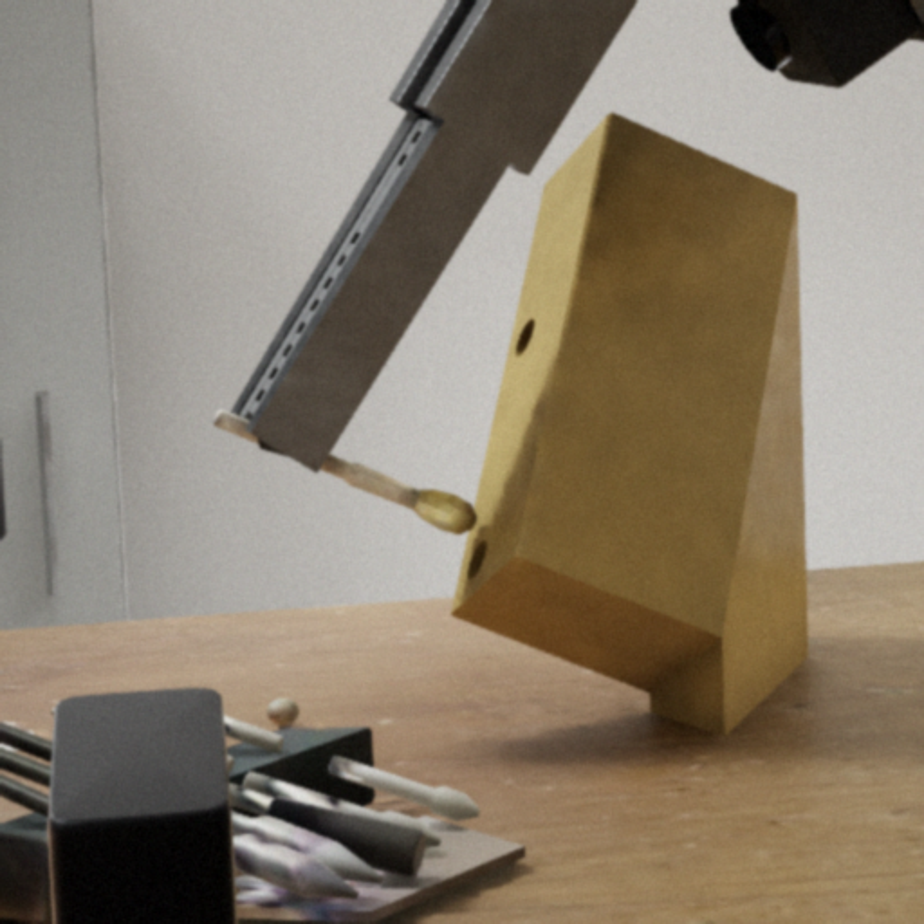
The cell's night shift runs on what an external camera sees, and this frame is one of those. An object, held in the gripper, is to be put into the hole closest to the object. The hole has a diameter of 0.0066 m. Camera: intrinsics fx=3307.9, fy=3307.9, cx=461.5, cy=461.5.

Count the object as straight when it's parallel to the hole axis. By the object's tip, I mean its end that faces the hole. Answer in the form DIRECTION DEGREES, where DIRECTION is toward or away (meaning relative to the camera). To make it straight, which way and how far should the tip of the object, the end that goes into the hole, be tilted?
toward 5

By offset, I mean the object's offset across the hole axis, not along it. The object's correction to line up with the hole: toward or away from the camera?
Toward

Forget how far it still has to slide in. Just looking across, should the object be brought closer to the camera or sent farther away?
closer

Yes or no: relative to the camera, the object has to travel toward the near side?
Yes

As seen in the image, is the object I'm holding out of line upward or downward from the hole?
upward

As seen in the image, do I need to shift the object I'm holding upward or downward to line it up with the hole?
downward

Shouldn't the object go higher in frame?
No
